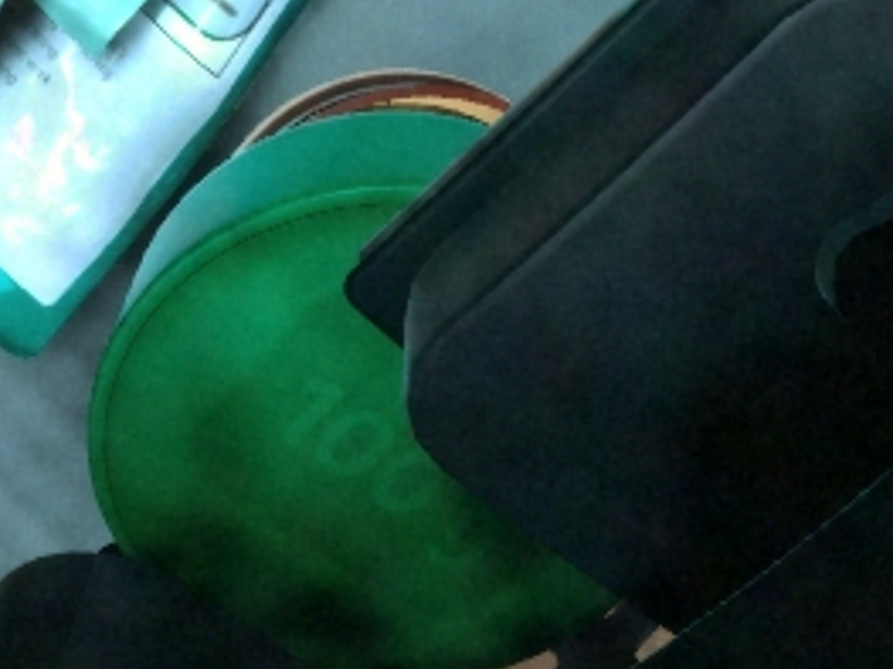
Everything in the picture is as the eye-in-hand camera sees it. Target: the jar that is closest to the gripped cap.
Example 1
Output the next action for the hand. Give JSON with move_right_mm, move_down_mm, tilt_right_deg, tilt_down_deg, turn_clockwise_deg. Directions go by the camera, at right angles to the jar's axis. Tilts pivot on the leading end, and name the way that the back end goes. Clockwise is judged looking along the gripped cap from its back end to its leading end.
{"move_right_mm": 6.5, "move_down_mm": -6.6, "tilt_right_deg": 4, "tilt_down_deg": -16, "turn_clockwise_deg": 0}
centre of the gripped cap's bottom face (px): (391, 368)
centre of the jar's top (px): (428, 300)
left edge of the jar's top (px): (208, 302)
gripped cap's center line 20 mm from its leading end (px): (398, 458)
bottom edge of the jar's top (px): (428, 504)
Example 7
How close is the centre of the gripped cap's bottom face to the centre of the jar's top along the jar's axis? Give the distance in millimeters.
Unclear from nearly end-on: probably 1 to 17 mm. A look from the side would help.
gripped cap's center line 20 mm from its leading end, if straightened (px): (413, 409)
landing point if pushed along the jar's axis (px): (381, 348)
